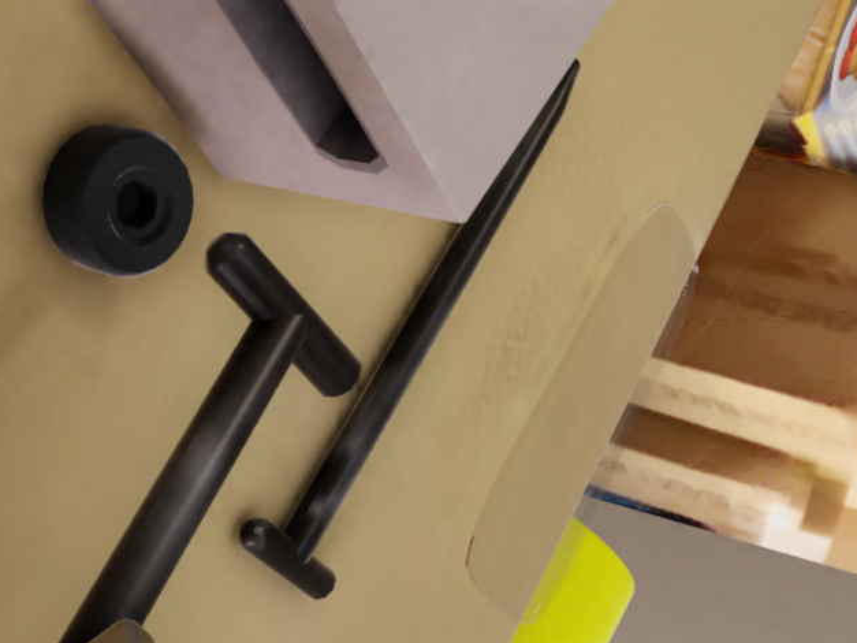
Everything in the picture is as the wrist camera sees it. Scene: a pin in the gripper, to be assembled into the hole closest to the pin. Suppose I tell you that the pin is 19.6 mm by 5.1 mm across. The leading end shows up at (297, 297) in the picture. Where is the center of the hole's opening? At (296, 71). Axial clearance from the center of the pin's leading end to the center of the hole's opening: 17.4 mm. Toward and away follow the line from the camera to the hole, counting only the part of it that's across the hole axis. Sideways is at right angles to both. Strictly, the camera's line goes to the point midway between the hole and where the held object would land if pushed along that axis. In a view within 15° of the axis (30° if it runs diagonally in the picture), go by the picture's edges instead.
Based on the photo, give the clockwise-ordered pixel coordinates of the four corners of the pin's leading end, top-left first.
(213, 225), (247, 220), (374, 364), (341, 365)
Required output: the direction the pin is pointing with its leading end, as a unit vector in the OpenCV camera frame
[0.40, -0.80, 0.45]
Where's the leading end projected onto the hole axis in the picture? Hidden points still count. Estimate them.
(188, 212)
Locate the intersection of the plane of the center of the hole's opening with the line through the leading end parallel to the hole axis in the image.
(397, 156)
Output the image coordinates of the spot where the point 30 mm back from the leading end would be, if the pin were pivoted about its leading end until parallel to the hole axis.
(98, 578)
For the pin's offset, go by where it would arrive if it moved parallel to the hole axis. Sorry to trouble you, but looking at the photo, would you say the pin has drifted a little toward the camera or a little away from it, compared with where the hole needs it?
away
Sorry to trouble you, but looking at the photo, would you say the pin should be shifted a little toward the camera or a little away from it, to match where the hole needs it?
toward
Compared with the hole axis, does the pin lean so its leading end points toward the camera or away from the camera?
Away
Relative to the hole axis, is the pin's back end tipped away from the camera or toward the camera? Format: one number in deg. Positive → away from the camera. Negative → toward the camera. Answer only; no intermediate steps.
-9
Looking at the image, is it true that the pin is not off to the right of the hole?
No
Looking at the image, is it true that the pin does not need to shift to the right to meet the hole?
Yes
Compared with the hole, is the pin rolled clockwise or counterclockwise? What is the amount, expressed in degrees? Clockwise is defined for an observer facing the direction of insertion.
Counterclockwise, 10°
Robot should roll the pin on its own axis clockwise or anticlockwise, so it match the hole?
clockwise
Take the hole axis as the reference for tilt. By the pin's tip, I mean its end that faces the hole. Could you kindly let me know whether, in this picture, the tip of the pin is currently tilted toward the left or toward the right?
The tip is tilted toward the left.
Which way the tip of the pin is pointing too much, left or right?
It points too much to the left.
